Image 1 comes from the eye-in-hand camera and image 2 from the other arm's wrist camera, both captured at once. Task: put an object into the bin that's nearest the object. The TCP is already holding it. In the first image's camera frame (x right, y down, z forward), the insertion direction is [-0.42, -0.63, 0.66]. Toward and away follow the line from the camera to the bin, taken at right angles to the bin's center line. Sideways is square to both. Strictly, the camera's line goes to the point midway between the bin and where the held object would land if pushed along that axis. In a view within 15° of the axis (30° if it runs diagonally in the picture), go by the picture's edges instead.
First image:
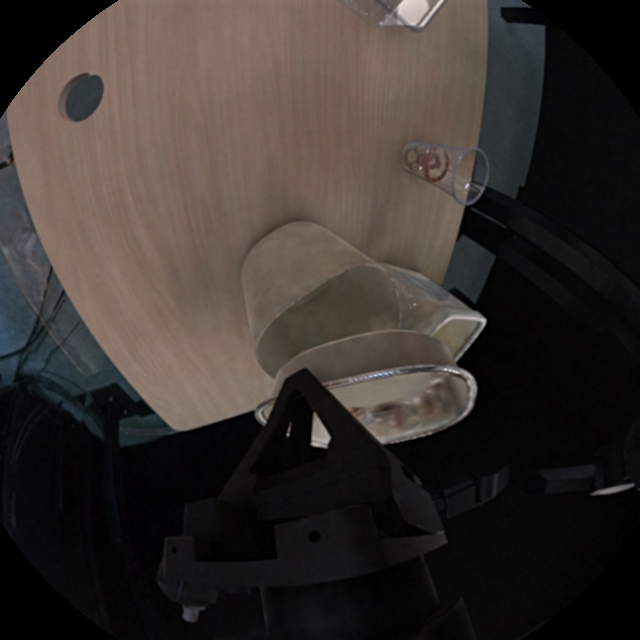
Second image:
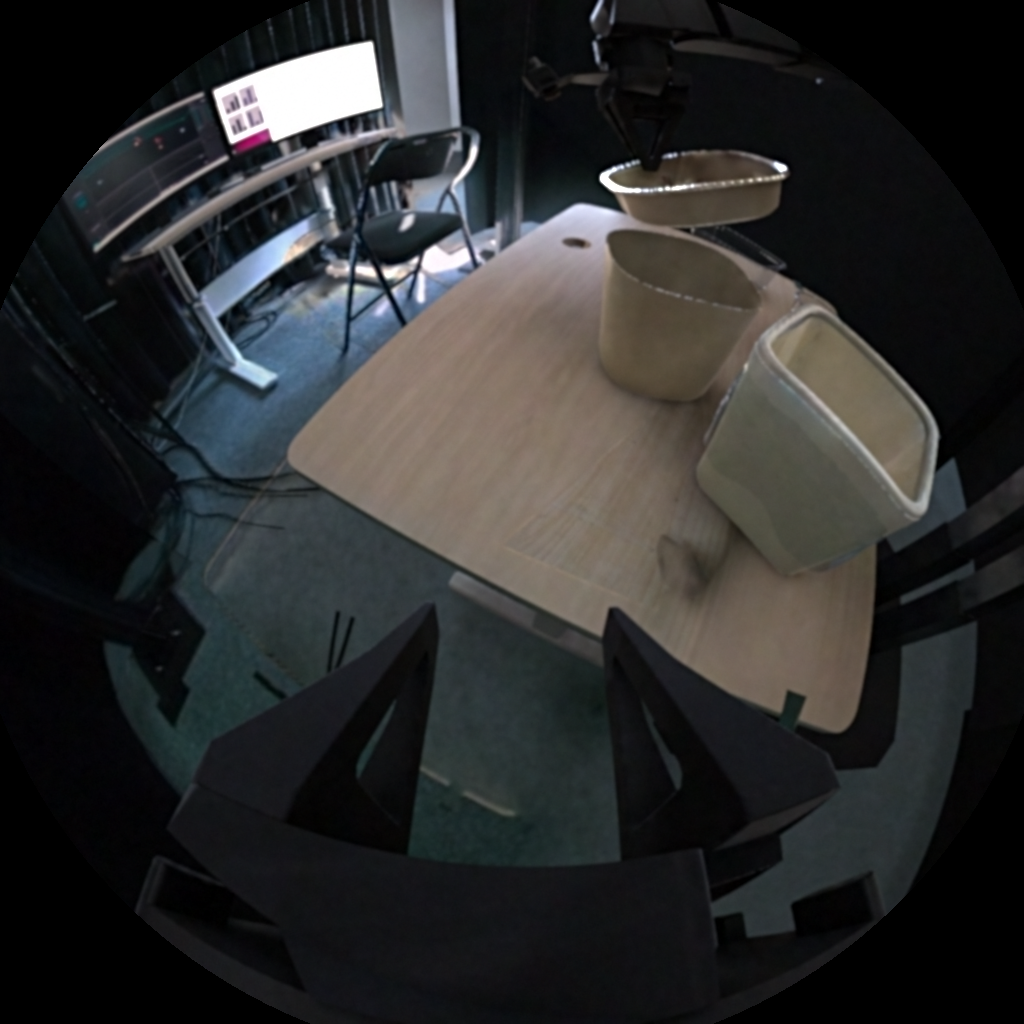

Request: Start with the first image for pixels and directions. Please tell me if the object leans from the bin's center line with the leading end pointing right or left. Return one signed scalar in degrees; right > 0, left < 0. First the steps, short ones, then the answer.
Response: Leading end at [369, 380]
30 mm back along its center line: [373, 417]
If it were straight, that would be at [389, 411]
The difference has a component of 17.3 px left
At about 1.38 px/mm, that's 17.3 / 1.38 = 12.5 mm
Its back end leans asin(12.5 / 30) = 25° that way, so its leading end points right
Answer: +25
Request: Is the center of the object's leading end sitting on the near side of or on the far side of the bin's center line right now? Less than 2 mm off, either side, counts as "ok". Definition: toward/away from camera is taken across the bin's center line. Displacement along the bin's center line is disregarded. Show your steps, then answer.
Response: The first image: leading end at [369, 380], bin at [338, 339]
The second image: leading end at [698, 203], bin at [685, 262]
Let g be the gap along the axis, d the offset away from the first image's camera, and s the offset to the right in the first image
s ≈ 1.5 mm
In the first image it looks 40.3 mm out along the axis: 0.82 g + 0.58 d = 40.3
In the second image it looks 58.8 mm out along the axis: 0.93 g - 0.33 d + 0.14 s = 58.8
Solving: g = 58.4 mm, d = -13.0 mm
Answer: near side
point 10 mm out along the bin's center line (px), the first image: [343, 346]
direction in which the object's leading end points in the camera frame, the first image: [-0.01, -0.76, 0.65]
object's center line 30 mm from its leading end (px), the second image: [690, 172]
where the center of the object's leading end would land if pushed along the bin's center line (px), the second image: [682, 257]
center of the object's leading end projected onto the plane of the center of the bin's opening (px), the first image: [335, 331]
